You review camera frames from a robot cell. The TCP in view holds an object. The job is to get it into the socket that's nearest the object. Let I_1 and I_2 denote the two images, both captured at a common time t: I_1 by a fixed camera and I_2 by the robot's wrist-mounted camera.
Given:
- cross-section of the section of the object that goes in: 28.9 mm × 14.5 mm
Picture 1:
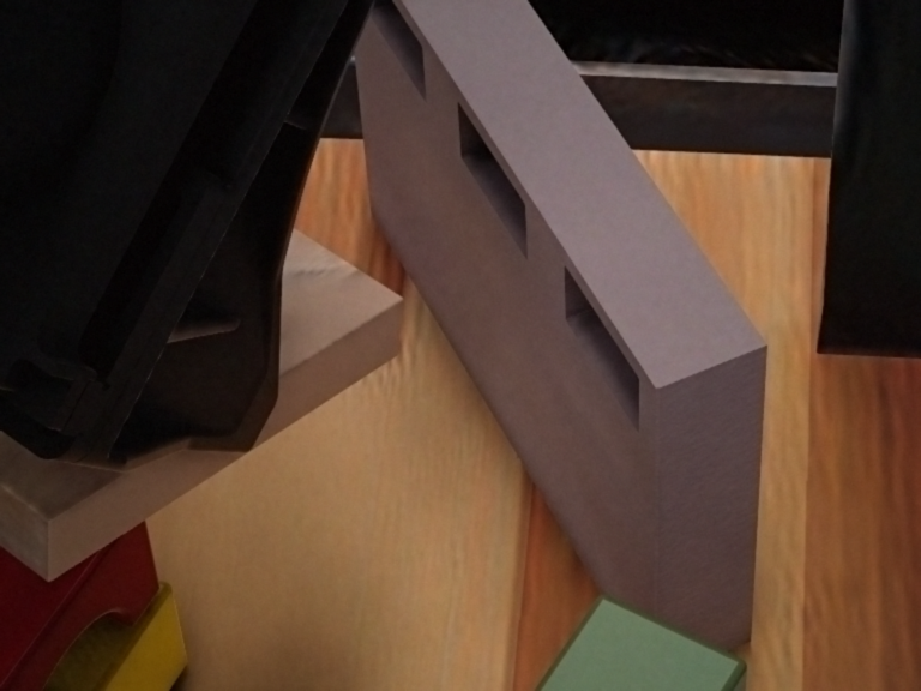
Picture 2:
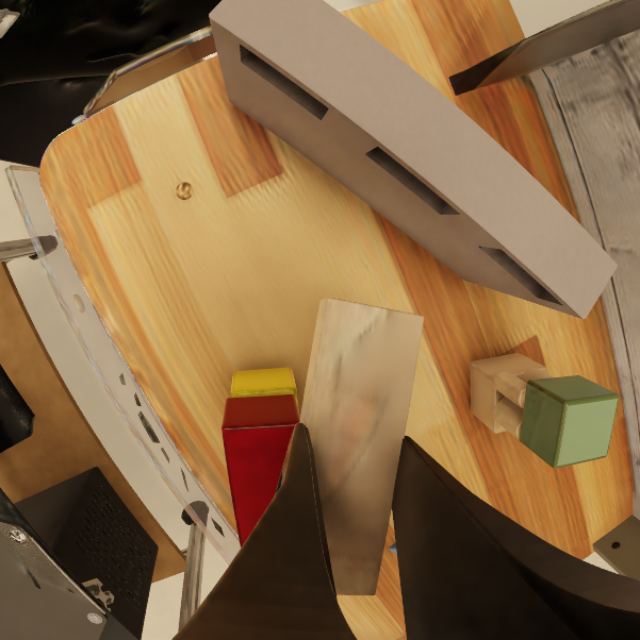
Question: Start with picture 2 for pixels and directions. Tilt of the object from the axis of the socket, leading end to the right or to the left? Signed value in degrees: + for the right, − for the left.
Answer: -25

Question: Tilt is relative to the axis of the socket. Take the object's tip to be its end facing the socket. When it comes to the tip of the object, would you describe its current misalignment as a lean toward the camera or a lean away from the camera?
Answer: Away

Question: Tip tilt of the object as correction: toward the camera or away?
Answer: As correction, the tip should be tilted 8° toward the camera.

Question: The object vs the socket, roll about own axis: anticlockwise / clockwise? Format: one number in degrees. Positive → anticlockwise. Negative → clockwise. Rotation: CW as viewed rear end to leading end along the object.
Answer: 4

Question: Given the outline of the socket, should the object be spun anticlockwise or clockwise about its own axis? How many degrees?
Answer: clockwise, 4 deg

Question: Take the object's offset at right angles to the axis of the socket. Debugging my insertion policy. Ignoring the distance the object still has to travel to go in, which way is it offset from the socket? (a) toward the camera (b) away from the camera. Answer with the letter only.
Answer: b

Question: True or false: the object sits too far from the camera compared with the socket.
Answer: True

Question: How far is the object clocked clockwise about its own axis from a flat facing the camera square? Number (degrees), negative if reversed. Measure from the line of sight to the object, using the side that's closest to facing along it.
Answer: 14

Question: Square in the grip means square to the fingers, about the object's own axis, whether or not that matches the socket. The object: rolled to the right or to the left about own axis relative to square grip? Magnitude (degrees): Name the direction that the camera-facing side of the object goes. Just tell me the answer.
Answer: right, 1 deg
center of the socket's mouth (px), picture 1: (492, 180)
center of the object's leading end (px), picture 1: (346, 290)
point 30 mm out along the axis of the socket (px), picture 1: (352, 233)
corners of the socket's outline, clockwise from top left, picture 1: (457, 100), (525, 204), (527, 261), (461, 157)
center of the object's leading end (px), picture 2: (371, 307)
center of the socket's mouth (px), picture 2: (411, 182)
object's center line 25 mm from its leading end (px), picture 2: (357, 390)
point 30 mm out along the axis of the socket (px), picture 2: (351, 265)
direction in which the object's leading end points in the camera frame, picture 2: [0.17, -0.98, 0.11]
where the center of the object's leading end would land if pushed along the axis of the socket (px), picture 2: (442, 208)
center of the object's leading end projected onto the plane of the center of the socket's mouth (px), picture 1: (520, 224)
